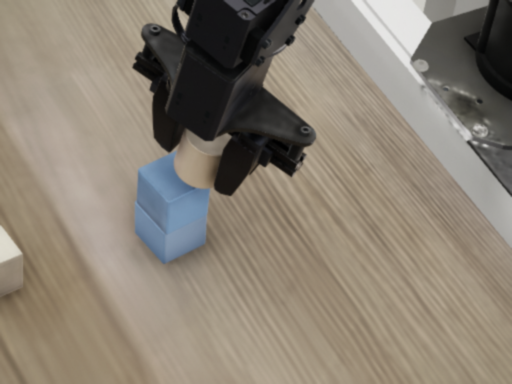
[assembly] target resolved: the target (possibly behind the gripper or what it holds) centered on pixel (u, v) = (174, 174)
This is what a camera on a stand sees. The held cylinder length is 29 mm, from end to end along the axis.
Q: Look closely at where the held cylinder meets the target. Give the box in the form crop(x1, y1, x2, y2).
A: crop(80, 60, 300, 280)
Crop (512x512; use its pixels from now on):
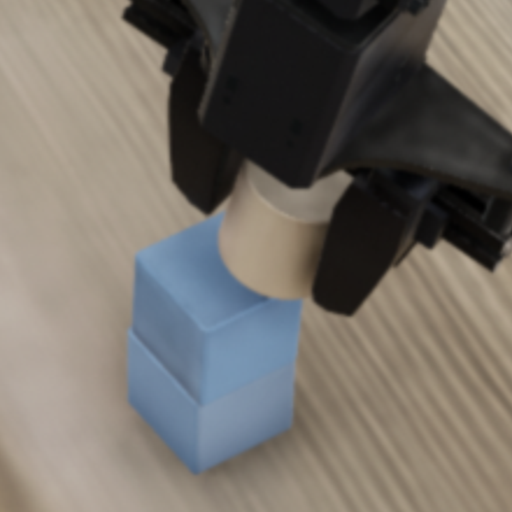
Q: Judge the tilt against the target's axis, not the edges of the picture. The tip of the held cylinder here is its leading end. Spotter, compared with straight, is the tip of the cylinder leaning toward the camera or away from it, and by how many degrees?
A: Away from the camera, 6°
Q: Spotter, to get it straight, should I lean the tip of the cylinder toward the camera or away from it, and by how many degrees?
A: Toward the camera, 6°
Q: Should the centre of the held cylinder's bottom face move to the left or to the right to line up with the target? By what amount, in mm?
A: Left, 13 mm
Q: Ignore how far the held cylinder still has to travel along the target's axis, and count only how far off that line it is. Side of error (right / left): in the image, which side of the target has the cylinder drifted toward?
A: Right
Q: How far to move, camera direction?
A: 5 mm away from the camera.
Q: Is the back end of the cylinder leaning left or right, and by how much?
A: Right, 10°
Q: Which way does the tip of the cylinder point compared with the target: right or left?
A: Left
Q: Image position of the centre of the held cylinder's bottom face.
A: (279, 250)
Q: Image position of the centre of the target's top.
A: (220, 265)
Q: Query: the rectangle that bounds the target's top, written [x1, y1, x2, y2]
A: [132, 203, 308, 329]
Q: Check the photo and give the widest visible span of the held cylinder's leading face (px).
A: 126 px
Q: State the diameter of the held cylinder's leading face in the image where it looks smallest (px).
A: 96 px
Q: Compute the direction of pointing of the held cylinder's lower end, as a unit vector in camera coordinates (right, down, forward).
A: [-0.25, 0.59, 0.77]
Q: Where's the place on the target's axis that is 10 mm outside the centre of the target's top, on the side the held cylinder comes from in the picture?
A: (222, 235)
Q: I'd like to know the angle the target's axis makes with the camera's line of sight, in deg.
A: 44°
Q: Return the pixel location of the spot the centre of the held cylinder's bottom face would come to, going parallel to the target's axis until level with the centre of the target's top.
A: (276, 285)
